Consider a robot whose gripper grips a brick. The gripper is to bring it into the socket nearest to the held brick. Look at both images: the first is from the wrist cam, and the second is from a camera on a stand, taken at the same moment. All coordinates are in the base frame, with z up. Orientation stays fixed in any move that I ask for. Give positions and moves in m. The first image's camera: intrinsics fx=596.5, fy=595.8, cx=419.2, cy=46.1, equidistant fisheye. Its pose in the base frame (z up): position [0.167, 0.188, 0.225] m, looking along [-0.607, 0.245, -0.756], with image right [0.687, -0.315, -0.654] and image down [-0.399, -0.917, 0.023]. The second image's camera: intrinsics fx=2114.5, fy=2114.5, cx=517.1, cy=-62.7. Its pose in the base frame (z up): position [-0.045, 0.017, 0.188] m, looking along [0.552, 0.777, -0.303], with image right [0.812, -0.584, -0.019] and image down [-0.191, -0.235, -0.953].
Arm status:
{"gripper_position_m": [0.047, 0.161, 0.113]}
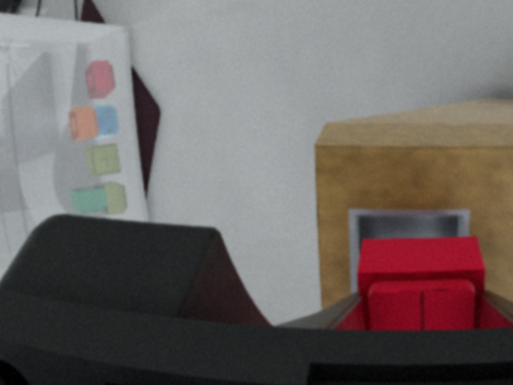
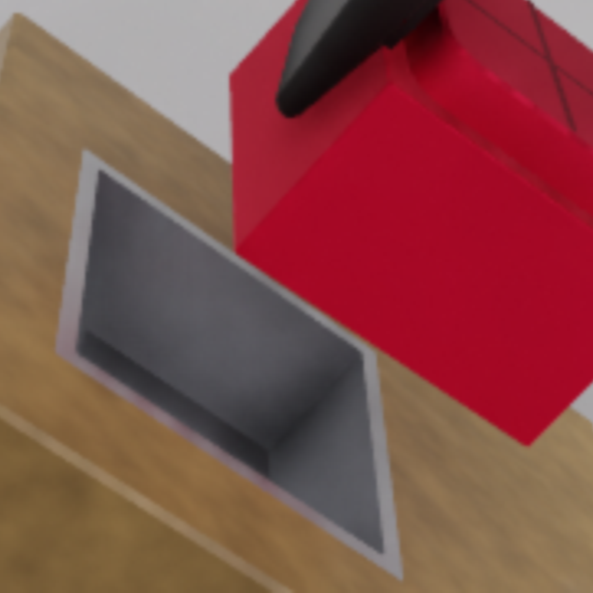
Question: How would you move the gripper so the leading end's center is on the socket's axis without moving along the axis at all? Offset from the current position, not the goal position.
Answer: [-0.002, 0.001, 0.002]
